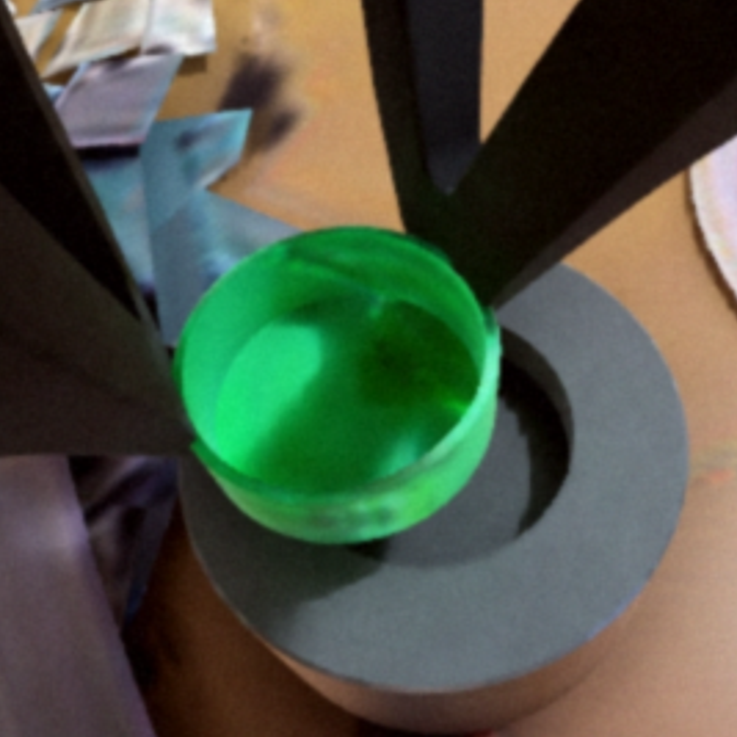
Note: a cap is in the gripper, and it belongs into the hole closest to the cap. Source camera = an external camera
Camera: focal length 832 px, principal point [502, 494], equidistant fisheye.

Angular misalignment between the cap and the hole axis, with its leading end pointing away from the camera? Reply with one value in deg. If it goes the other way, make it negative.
0.3
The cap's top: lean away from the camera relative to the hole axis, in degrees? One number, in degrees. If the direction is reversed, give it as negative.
-0.3
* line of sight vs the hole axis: 29.0°
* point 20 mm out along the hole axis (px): [410, 318]
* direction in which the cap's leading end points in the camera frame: [-0.02, 0.41, 0.91]
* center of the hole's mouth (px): [428, 428]
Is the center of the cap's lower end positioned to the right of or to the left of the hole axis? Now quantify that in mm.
8 mm left
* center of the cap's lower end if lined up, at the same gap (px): [422, 396]
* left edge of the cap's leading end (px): [207, 444]
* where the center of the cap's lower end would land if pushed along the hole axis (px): [358, 440]
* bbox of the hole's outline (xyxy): [285, 312, 573, 566]
